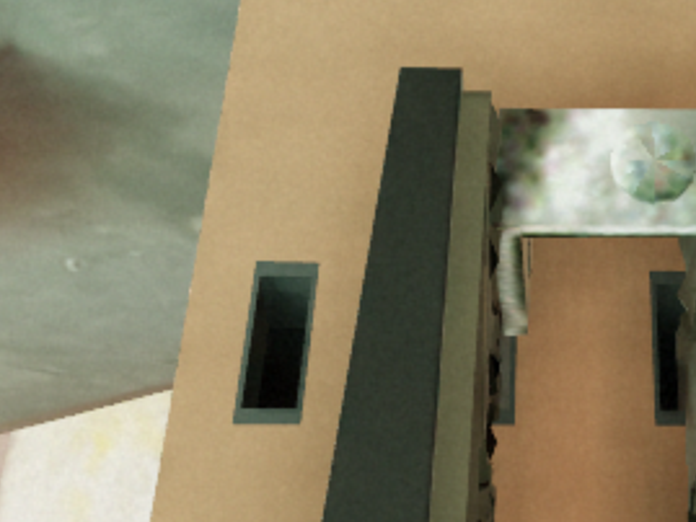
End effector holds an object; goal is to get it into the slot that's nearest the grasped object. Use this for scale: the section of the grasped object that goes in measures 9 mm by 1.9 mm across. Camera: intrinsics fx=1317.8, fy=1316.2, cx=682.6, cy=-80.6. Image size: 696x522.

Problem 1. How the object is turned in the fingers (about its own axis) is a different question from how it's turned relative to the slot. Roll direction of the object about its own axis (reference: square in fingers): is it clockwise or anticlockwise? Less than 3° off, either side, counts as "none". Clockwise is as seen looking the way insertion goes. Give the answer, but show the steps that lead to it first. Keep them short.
Across its leading end, its midline runs from [507, 287] to [530, 286]
Square in the fingers, that would run from [507, 287] to [530, 286]
So it's rolled about 0°
Final answer: none
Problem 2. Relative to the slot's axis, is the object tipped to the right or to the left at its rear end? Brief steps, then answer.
Leading end at [519, 287]
20 mm back along its center line: [510, 179]
If it were straight, that would be at [545, 182]
The difference has a component of 35.1 px to the left
At about 14.36 px/mm, that's 35.1 / 14.36 = 2.4 mm
Its rear end leans asin(2.4 / 20) = 7° that way, so its leading end points to the right
Final answer: Left
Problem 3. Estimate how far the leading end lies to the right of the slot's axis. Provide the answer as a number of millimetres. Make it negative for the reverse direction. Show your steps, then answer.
Leading end at [519, 287], slot at [485, 343]
Gap along the axis ≈ 14.3 mm
Pushed straight in, it lands at [504, 344]
Its miss has a component of 18.9 px to the right
Scale that way ≈ 11.1 px/mm
Offset = 18.9 / 11.1 = 1.7 mm
Final answer: 1.7
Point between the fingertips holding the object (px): [598, 164]
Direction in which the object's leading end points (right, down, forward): [-0.07, 0.60, 0.80]
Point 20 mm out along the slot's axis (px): [504, 258]
